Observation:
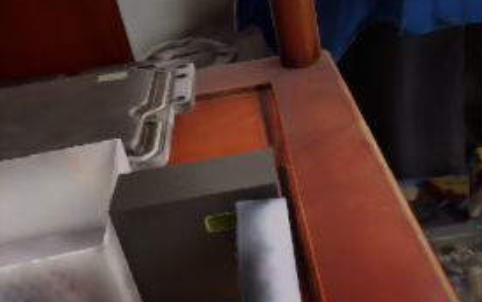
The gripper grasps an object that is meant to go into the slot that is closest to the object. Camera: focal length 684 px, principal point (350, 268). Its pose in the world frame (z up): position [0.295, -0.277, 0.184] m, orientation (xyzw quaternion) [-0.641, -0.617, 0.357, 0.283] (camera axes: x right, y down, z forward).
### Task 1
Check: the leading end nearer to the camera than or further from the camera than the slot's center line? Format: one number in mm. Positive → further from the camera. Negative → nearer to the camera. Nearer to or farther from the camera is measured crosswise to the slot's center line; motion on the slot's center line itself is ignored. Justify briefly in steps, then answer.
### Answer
Leading end at (260, 202), slot at (237, 219)
Gap along the axis ≈ 3.3 mm
Pushed straight in, it lands at (260, 198)
Its miss has a component of 19.4 px nearer to the camera
Scale that way ≈ 2.15 px/mm
Offset = 19.4 / 2.15 = 9.0 mm
Answer: -9.0

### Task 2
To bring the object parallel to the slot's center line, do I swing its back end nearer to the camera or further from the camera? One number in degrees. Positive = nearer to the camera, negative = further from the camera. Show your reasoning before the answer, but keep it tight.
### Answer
If it were straight, the object would be seen about 29° from end-on
It's seen about 31° from end-on
Its back end leans 31 - 29 = 2° further from the camera, so its leading end points nearer to the camera
Answer: 2

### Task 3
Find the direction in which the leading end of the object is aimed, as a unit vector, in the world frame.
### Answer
[-0.99, -0.17, 0.03]

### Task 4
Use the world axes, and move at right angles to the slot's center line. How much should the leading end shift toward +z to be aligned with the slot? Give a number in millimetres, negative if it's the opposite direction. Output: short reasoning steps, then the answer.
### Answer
Move to the right ≈ -9.6 mm, along [-0.16, 0.98, -0.14]
Move further from the camera ≈ 9.0 mm, along [0.02, -0.14, -0.99]
z: -9.6 × -0.14 + 9.0 × -0.99 = -7.6 mm
Answer: -7.6

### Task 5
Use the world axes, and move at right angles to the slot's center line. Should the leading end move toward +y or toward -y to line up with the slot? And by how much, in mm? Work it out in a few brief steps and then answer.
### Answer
Move to the right ≈ -9.6 mm, along [-0.16, 0.98, -0.14]
Move further from the camera ≈ 9.0 mm, along [0.02, -0.14, -0.99]
y: -9.6 × 0.98 + 9.0 × -0.14 = -10.7 mm
Answer: -y, 10.7 mm

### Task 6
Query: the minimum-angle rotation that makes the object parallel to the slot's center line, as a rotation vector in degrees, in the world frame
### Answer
[0, -2, 0]

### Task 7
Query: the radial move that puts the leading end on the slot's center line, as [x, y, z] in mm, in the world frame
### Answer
[1.8, -10.6, -7.5]

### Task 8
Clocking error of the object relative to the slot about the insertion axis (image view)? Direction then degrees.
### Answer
CW 6 deg

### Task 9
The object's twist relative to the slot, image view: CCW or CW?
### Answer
CW

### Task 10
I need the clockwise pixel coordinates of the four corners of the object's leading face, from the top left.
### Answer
(235, 201), (285, 197), (286, 204), (235, 208)

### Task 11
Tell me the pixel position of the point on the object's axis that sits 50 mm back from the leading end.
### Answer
(267, 278)

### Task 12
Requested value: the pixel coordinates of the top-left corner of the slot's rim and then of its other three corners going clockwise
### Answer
(206, 217), (264, 207), (268, 221), (210, 231)

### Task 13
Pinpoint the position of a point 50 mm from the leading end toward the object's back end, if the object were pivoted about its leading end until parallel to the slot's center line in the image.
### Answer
(267, 275)

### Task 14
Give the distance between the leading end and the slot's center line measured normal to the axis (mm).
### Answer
13.2 mm
